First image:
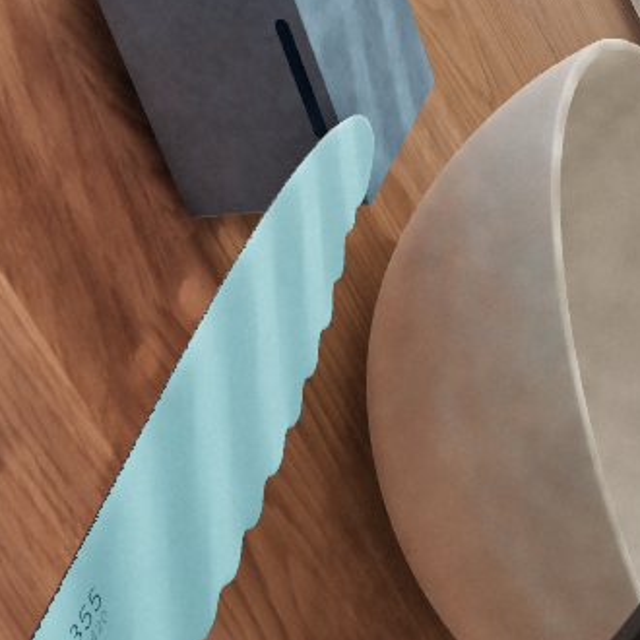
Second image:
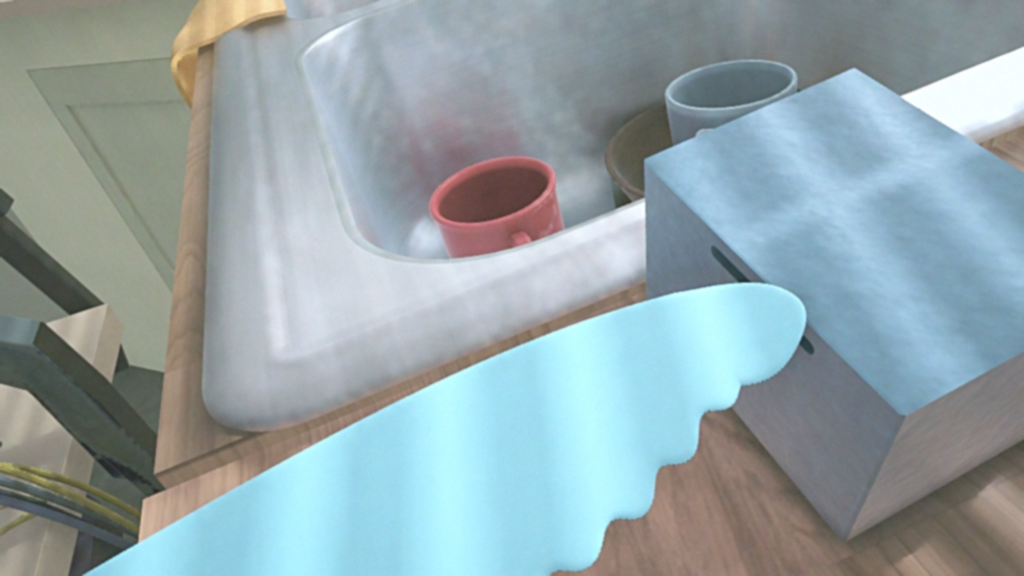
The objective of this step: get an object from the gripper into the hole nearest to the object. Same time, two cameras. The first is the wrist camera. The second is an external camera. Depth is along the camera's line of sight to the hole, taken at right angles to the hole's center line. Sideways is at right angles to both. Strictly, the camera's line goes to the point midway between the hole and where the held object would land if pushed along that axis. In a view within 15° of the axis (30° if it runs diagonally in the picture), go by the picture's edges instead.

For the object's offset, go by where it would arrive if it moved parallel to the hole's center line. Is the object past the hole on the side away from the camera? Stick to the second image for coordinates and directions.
No

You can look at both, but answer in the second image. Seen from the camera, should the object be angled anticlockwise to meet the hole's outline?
Yes
